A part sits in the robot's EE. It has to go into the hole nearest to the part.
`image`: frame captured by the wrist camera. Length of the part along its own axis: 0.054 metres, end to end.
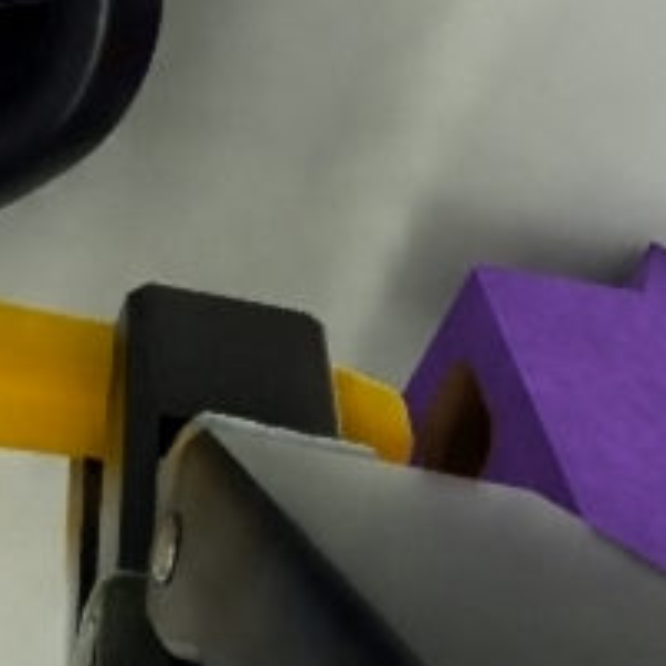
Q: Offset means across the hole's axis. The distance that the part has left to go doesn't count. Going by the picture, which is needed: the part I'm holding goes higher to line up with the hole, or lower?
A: higher
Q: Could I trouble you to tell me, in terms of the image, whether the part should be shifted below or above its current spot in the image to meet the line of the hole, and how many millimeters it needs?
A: Above, 2.0 mm
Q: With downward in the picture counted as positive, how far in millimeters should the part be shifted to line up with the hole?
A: -2.0 mm
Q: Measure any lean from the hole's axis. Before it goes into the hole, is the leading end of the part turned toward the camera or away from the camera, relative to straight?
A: toward
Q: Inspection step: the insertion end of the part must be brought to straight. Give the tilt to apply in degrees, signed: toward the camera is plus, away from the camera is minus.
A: -5°
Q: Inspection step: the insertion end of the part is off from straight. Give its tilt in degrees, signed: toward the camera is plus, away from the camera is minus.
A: 5°
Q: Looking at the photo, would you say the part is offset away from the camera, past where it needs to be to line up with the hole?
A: No
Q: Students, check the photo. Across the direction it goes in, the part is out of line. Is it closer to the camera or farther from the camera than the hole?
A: Closer
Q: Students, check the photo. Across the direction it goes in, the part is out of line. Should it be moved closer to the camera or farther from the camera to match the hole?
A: Farther
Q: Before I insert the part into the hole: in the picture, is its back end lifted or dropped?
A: Lifted
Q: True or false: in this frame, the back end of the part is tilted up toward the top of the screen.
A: True
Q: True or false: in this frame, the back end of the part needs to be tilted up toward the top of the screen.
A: False
